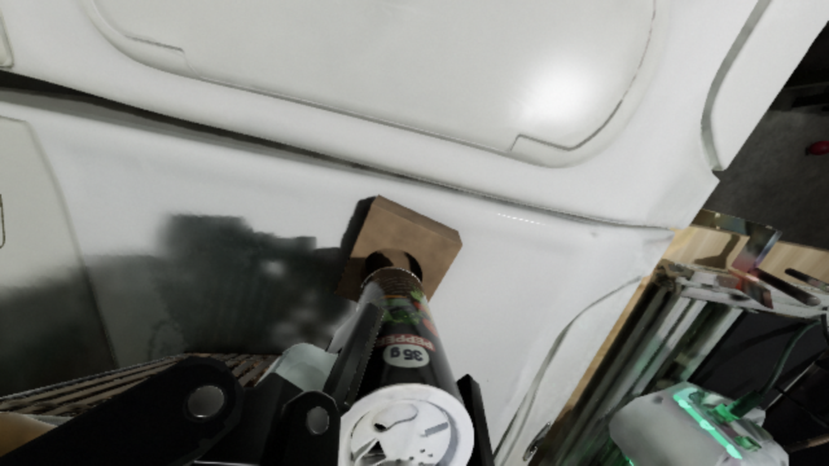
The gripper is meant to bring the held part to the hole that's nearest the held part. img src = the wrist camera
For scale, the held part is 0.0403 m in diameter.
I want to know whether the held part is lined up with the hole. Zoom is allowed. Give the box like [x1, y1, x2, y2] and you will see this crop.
[150, 86, 530, 466]
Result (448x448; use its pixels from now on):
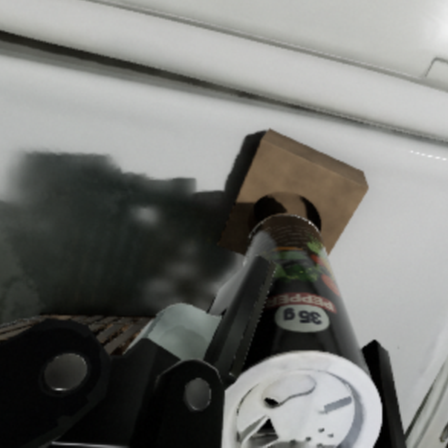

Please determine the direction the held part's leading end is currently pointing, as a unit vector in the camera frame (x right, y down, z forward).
[-0.12, -0.20, 0.97]

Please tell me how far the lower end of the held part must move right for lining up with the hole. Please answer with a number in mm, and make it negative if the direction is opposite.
-3.3

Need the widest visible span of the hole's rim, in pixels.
74

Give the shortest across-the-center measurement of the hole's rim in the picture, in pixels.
63

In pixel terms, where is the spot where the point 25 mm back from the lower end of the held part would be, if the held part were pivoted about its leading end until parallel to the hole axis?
[279, 282]

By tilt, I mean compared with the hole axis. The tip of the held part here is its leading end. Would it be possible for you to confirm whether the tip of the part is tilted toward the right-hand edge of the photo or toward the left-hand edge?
It is tilted toward the left-hand edge.

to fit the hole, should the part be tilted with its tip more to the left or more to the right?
right

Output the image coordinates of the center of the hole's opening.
[284, 224]

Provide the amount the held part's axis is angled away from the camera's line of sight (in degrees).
26

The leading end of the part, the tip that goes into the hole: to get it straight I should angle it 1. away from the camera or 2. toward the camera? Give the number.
2

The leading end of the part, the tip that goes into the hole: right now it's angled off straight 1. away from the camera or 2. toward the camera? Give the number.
1

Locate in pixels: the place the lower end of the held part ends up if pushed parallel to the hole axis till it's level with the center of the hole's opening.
[290, 224]

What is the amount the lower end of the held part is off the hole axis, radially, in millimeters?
3.4
